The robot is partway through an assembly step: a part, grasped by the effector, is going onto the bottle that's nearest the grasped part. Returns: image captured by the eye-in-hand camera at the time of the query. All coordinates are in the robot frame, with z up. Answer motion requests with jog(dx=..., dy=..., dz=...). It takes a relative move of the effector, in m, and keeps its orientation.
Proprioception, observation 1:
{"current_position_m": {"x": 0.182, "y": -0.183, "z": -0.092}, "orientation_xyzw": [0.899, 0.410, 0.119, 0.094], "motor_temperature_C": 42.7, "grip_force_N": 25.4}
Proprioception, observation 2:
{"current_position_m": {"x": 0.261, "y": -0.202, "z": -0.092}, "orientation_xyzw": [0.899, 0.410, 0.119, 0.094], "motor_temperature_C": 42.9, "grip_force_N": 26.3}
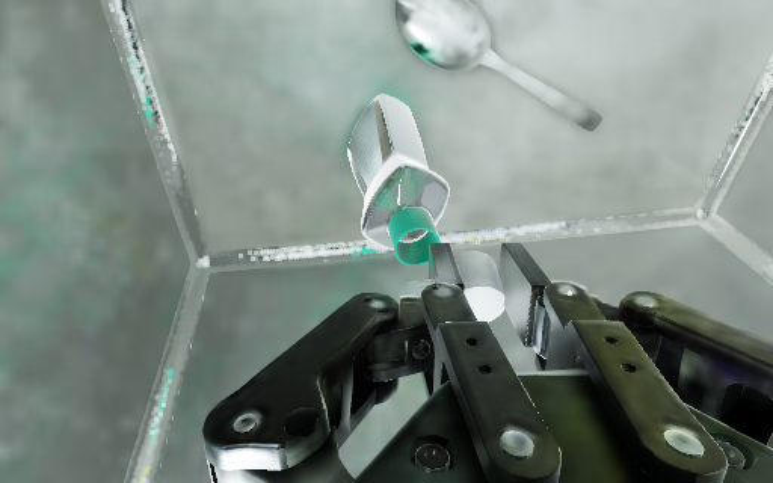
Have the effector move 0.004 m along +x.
jog(dx=0.004, dy=0.000, dz=0.000)

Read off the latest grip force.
26.3 N

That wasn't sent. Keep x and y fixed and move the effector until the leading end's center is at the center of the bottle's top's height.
jog(dx=0.000, dy=0.000, dz=-0.018)
